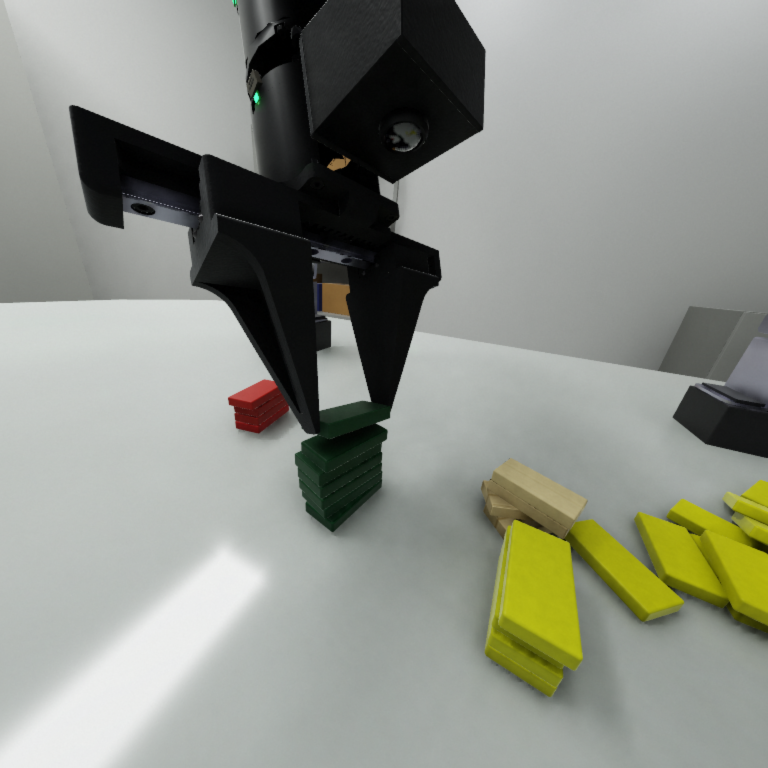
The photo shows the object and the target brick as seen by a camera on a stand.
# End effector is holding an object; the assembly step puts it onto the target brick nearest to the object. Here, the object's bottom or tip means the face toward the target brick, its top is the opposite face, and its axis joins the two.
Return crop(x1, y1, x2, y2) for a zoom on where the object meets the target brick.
crop(260, 370, 420, 530)
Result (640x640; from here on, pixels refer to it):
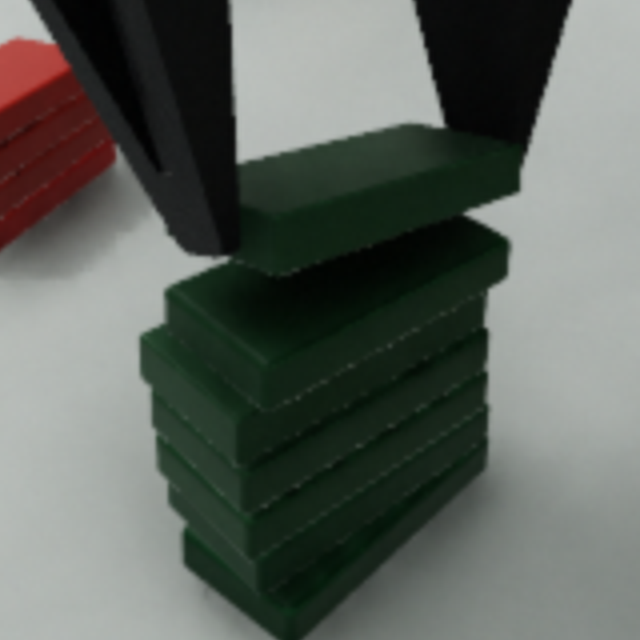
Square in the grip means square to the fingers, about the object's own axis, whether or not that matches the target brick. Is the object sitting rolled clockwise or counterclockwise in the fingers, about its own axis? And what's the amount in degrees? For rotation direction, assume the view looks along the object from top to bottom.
6° counterclockwise
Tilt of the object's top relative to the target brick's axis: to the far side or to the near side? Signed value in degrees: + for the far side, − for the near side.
+13
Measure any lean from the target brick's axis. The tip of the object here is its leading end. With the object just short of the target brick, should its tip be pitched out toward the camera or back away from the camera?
Back away from the camera
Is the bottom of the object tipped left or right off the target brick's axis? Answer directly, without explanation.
Right
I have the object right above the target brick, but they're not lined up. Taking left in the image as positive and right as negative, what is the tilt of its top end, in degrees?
3°
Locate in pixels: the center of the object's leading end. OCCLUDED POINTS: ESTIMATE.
(355, 213)
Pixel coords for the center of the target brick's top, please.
(348, 260)
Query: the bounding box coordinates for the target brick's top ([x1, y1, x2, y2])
[158, 179, 517, 370]
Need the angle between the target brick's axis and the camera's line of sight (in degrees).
57
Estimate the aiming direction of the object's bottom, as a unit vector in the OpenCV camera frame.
[0.00, 0.99, 0.16]
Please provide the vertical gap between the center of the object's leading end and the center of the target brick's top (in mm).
7.1
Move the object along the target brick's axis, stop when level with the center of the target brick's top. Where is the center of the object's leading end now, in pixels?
(353, 260)
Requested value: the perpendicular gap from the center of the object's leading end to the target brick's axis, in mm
0.6
